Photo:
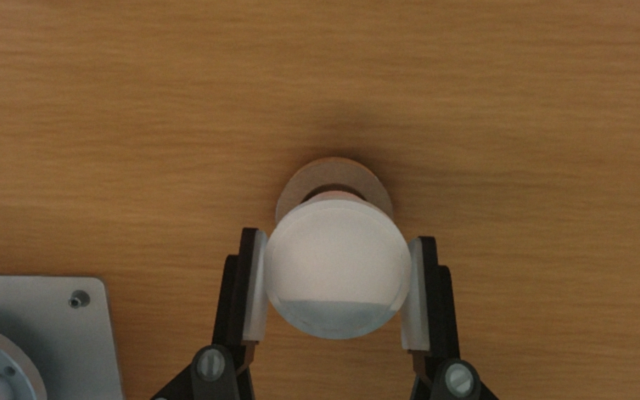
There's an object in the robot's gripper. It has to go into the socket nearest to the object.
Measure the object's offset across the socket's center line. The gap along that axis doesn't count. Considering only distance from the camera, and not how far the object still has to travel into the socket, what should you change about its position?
Move it farther from the camera

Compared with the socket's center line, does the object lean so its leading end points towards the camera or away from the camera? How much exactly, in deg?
1° away
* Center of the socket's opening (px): (334, 220)
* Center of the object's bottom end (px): (335, 232)
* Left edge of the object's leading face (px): (293, 233)
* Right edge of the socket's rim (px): (372, 219)
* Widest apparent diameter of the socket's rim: 76 px
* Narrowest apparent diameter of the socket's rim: 73 px
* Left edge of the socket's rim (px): (296, 222)
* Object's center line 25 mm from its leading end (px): (335, 249)
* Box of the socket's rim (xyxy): [296, 183, 372, 256]
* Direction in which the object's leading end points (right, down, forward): [0.04, -0.21, 0.98]
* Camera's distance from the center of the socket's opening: 20.5 cm
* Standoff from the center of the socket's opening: 34.5 mm
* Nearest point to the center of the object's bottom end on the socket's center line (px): (335, 240)
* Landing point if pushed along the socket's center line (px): (334, 214)
